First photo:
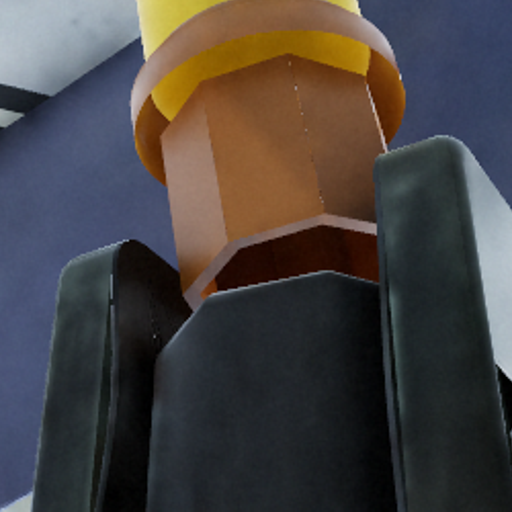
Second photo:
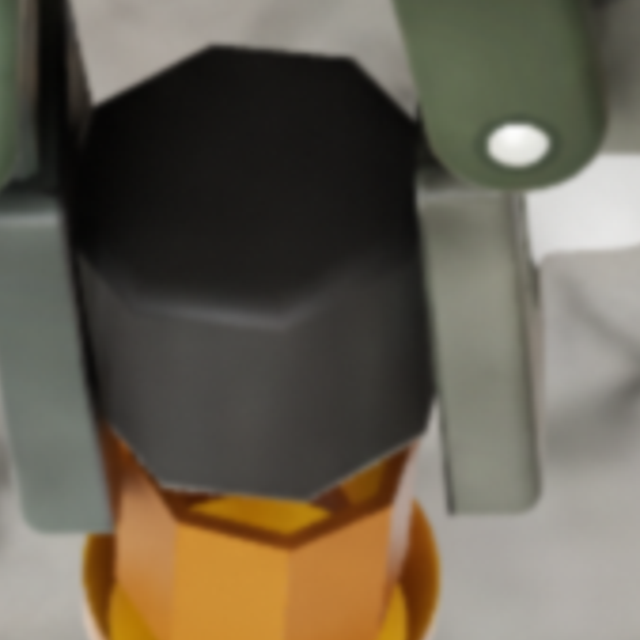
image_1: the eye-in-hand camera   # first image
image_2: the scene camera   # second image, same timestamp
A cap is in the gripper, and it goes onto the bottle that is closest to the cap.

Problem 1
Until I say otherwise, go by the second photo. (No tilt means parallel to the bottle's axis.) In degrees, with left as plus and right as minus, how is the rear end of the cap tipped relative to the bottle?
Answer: +7°

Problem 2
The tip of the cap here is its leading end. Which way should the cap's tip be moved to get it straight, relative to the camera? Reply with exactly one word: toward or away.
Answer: away
